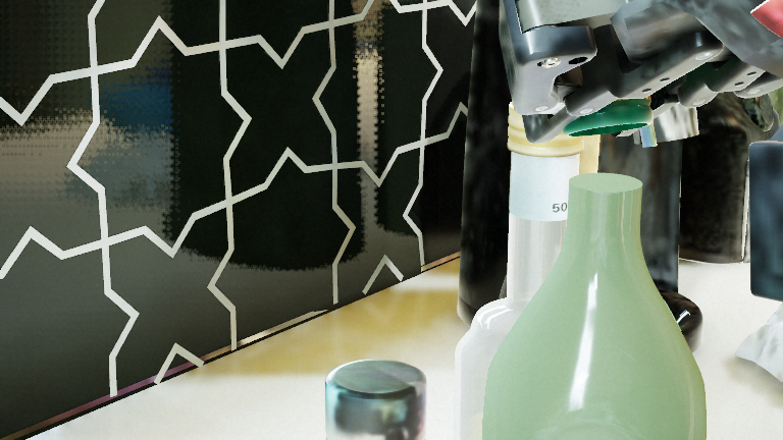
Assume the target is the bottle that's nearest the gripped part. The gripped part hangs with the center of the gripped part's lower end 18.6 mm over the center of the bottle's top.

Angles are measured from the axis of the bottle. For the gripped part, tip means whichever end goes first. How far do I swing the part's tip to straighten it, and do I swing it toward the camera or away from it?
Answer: 18°, away from the camera

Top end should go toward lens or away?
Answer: toward

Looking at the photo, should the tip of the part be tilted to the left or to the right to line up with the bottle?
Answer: To the left.

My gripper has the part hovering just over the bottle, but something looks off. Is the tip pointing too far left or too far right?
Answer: Too far right.

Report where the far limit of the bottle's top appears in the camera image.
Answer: (606,172)

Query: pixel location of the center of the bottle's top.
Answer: (605,182)

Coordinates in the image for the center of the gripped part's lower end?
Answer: (608,129)

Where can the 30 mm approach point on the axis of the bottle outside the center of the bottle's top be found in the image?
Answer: (610,97)

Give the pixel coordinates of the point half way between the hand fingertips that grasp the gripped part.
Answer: (572,113)

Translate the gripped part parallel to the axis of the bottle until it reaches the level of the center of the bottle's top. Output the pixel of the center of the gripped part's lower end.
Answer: (605,182)
